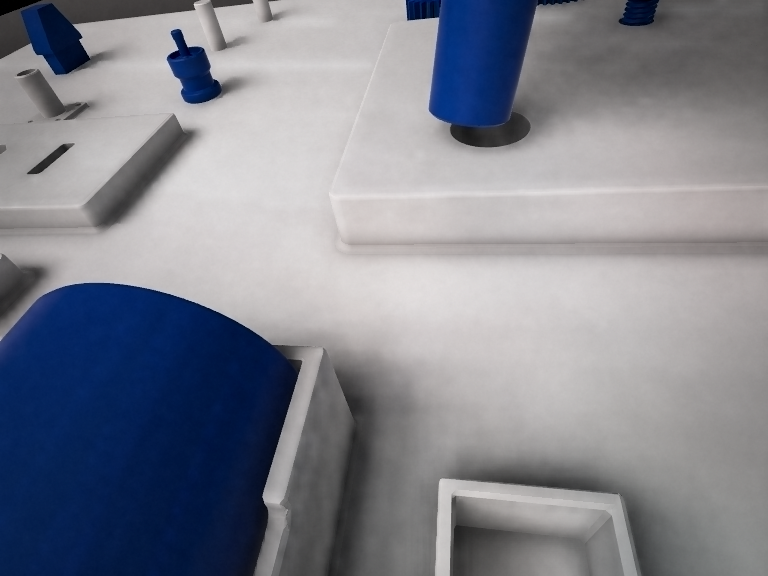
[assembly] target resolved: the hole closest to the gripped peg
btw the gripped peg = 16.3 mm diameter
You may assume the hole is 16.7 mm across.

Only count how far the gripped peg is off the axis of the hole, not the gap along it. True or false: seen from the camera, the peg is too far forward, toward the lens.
True
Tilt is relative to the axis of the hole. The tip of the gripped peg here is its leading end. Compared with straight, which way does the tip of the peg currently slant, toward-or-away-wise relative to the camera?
Toward the camera
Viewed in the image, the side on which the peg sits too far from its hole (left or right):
Left
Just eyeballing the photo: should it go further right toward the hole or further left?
It should go further right.
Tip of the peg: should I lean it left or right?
Right.
